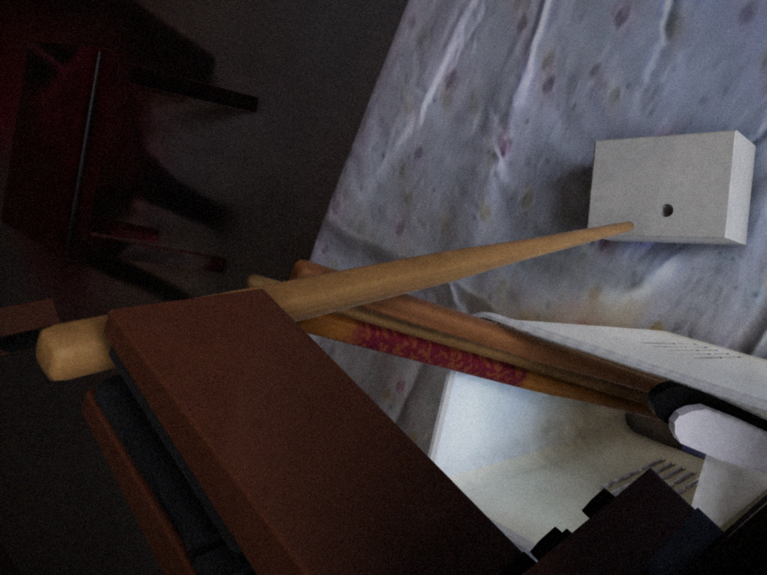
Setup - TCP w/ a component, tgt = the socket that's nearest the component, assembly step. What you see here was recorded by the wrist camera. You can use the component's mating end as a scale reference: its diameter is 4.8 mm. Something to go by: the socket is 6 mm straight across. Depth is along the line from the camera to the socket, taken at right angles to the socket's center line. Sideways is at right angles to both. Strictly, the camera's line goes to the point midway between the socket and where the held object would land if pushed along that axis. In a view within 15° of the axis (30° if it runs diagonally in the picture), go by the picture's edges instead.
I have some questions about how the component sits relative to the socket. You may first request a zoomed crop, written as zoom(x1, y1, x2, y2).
zoom(590, 180, 690, 280)
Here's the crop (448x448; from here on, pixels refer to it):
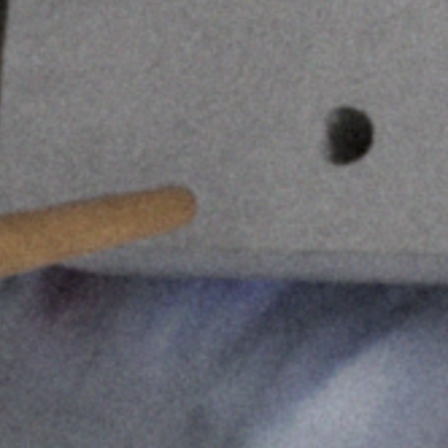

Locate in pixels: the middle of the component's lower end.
(178, 206)

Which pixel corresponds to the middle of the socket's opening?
(343, 136)

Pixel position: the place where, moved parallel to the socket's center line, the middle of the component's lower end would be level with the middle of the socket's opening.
(304, 244)

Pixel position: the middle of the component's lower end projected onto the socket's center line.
(220, 88)

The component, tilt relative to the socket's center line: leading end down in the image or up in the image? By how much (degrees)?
9.2° up

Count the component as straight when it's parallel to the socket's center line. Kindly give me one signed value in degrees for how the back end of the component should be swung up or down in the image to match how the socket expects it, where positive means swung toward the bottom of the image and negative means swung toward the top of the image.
-9.2°

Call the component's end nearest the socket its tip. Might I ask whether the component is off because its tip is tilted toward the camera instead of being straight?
No

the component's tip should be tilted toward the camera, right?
yes
